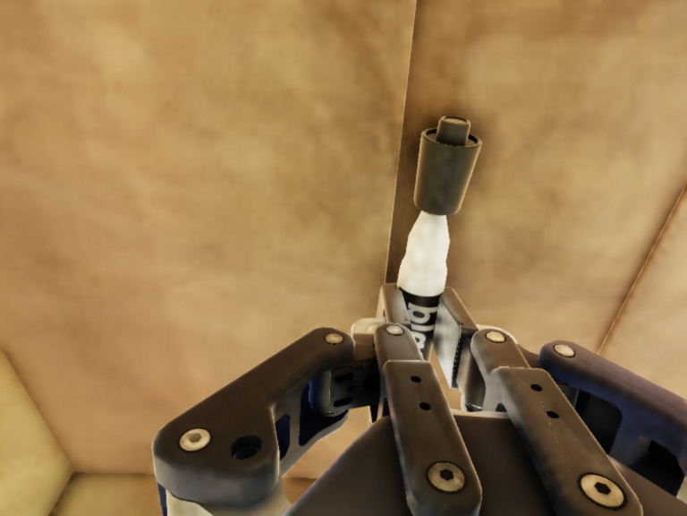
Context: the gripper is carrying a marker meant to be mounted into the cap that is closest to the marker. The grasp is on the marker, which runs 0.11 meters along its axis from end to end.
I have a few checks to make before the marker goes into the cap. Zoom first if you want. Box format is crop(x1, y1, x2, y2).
crop(360, 170, 530, 340)
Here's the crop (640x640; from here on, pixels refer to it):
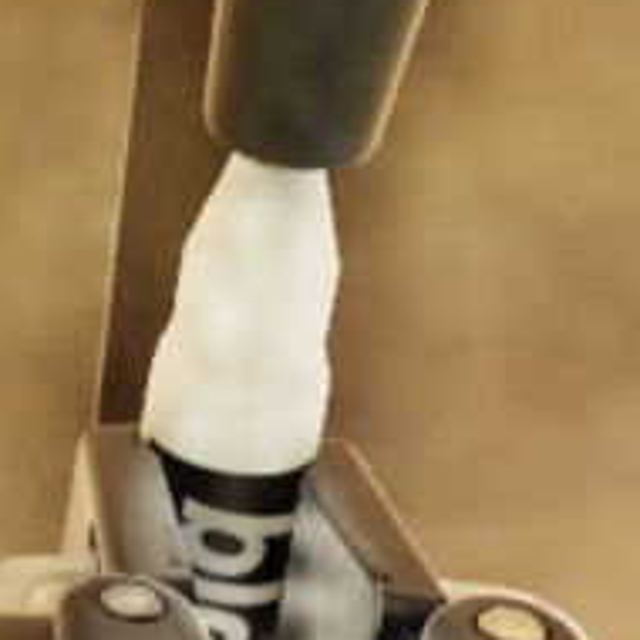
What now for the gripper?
Tilt the marker's back end 2 degrees left and 8 degrees away from the camera, pivoting on its leading end. Move the marker 2.3 mm toward the camera. Then push it straight in.
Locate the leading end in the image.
[279, 157]
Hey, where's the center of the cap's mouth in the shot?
[289, 127]
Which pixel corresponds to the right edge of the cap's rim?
[373, 143]
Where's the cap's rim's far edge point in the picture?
[297, 93]
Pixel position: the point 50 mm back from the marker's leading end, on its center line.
[197, 607]
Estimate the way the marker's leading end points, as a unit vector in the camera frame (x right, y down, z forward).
[0.08, -0.90, -0.44]
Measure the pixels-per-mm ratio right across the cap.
11.5
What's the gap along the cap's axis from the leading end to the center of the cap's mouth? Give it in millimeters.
4.2 mm
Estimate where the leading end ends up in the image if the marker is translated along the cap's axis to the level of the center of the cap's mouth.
[288, 115]
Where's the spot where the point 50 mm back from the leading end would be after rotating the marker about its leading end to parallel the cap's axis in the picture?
[187, 564]
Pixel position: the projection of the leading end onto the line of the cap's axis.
[280, 168]
